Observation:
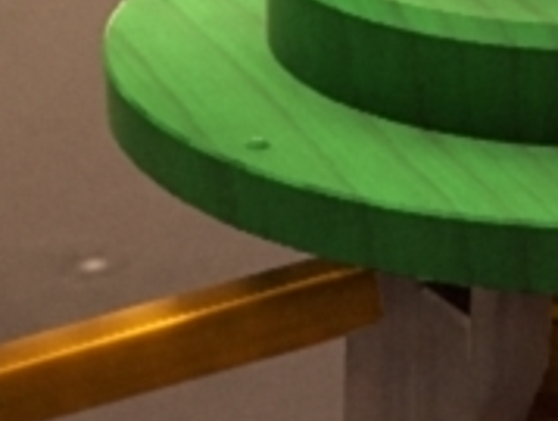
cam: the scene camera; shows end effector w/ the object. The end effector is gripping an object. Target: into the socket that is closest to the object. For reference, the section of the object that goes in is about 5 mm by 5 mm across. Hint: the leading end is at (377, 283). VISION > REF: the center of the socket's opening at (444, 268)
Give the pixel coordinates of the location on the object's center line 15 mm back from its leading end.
(173, 340)
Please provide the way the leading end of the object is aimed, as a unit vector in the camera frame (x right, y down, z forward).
[0.96, -0.25, 0.13]
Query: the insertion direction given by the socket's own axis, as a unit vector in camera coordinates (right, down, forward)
[0.88, -0.18, 0.44]
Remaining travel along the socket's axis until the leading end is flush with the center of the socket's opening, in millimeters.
5 mm
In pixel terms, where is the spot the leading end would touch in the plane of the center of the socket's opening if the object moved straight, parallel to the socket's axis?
(441, 267)
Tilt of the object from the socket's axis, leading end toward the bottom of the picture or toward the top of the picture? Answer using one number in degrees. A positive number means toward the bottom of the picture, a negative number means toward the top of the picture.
-1.3
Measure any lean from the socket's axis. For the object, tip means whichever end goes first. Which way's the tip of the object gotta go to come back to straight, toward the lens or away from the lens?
Away
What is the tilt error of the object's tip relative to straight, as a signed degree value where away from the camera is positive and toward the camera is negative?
-18.5°
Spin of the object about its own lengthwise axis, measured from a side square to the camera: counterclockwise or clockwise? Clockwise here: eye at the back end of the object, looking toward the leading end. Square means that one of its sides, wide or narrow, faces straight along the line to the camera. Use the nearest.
Clockwise
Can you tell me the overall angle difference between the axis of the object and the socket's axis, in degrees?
18.5°
